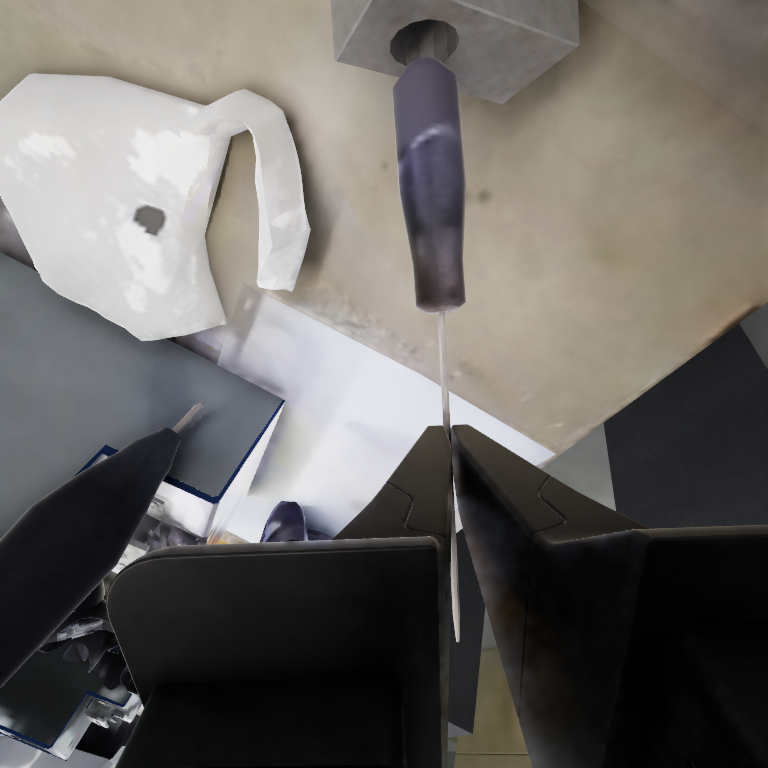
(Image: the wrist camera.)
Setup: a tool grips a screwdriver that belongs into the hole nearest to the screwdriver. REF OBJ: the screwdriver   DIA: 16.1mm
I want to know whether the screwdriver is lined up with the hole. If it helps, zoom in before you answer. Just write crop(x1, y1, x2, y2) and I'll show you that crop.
crop(240, 0, 630, 390)
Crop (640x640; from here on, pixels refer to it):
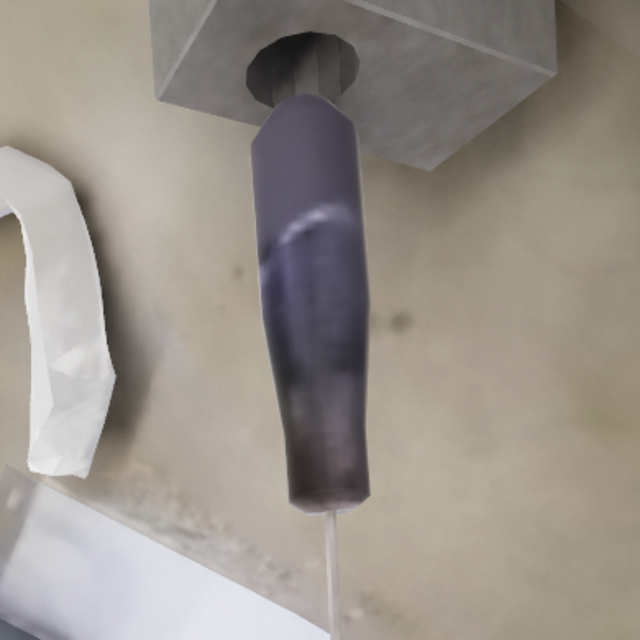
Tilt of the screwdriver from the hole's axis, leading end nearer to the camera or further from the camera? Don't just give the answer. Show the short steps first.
If it were straight, the screwdriver would be seen about 59° from end-on
It's seen about 56° from end-on
Its back end leans 59 - 56 = 3° nearer to the camera, so its leading end points further from the camera
=> Further
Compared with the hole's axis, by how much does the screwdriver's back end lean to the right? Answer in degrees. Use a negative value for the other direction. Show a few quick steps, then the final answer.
Leading end at (301, 117)
50 mm back along its center line: (325, 459)
If it were straight, that would be at (320, 463)
The difference has a component of 4.9 px to the right
At about 6.86 px/mm, that's 4.9 / 6.86 = 0.7 mm
Its back end leans asin(0.7 / 50) = 1° that way, so its leading end points to the left
=> 1
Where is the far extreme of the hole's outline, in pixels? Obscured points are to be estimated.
(304, 110)
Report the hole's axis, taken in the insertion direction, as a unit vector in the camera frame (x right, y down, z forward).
[-0.06, -1.00, -0.05]
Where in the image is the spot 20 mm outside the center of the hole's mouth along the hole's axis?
(309, 215)
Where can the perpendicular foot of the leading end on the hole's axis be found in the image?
(304, 118)
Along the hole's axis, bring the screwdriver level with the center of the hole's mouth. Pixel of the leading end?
(299, 73)
